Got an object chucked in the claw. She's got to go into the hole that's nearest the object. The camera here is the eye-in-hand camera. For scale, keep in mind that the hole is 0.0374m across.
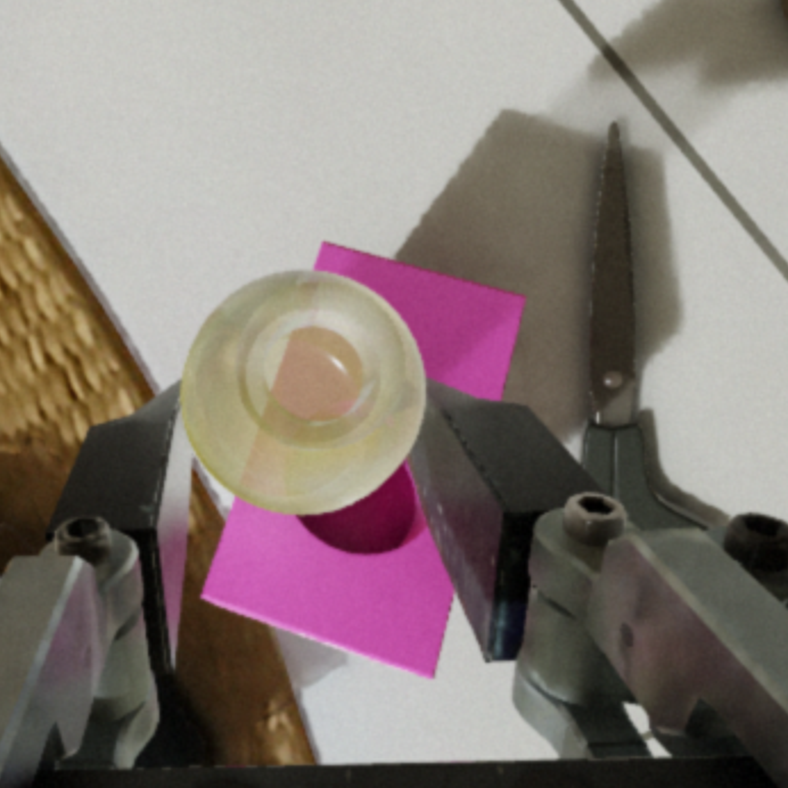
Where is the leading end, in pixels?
[283, 417]

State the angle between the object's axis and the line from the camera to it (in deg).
4.2°

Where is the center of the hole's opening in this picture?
[362, 474]

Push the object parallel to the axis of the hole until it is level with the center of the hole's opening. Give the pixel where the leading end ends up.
[283, 424]

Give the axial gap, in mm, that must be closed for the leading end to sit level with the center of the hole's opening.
Hard to tell from nearly end-on: about 0 to 9 mm. A side view would help.

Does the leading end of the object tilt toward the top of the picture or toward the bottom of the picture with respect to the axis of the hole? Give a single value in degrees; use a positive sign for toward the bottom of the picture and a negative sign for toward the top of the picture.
-13.0

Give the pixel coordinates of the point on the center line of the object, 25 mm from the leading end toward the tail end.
[288, 410]

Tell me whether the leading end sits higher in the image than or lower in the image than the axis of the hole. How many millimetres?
higher, 12.5 mm

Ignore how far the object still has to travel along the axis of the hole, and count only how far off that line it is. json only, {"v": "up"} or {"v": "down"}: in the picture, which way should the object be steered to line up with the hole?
{"v": "down"}

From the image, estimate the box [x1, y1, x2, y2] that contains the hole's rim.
[283, 399, 443, 554]
